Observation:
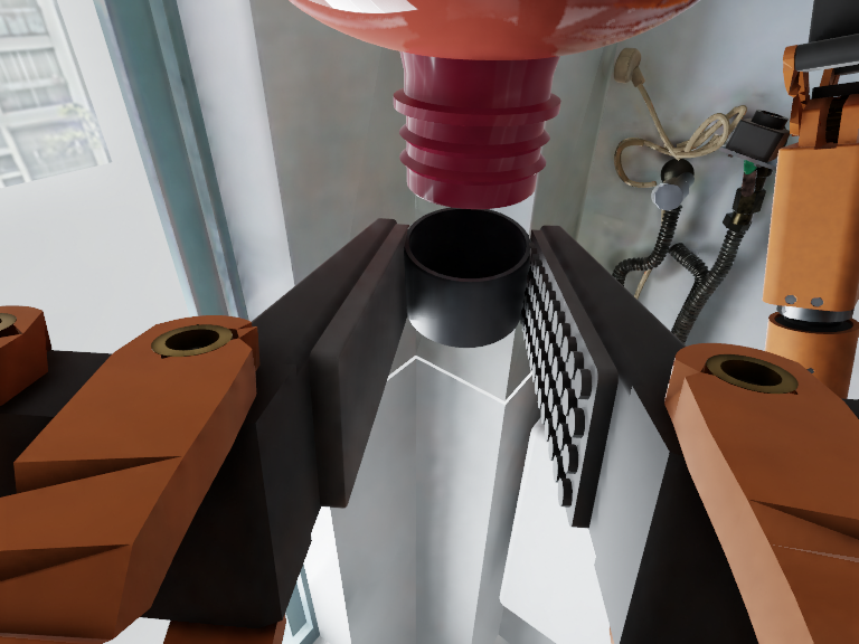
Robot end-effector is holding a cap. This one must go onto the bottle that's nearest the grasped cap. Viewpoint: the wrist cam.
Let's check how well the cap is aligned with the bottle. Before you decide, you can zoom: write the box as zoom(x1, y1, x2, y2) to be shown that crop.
zoom(320, 60, 630, 370)
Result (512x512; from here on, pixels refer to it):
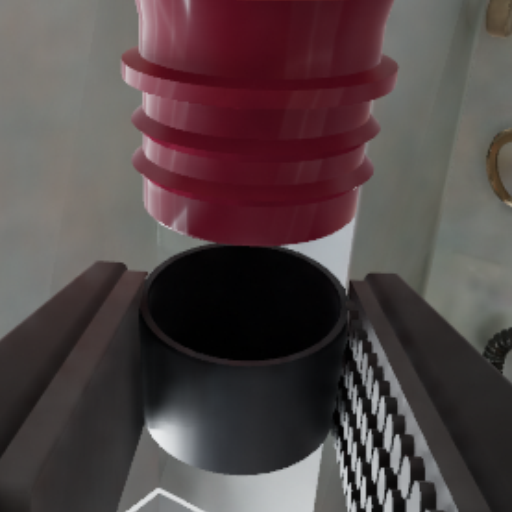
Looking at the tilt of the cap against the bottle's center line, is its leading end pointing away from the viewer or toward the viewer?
toward
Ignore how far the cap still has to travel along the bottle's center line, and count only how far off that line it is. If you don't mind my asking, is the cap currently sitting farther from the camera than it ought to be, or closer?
farther
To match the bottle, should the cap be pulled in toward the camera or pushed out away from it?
Pulled in
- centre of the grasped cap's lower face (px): (243, 298)
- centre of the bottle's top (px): (249, 208)
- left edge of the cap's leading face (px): (136, 292)
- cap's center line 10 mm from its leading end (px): (239, 361)
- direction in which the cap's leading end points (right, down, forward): [0.00, -0.71, -0.71]
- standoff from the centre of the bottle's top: 13.7 mm
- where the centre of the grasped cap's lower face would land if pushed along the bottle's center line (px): (251, 186)
